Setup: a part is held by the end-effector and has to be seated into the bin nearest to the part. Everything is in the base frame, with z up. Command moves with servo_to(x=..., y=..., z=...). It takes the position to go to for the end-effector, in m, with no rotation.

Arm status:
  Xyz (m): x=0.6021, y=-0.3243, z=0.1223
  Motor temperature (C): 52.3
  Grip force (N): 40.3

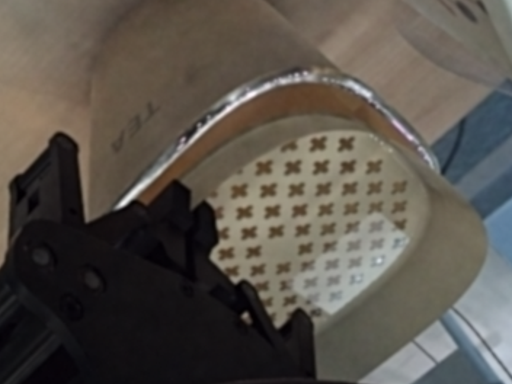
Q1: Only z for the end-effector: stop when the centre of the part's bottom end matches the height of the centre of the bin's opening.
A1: servo_to(x=0.6021, y=-0.3243, z=0.1128)
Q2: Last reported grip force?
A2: 40.3 N
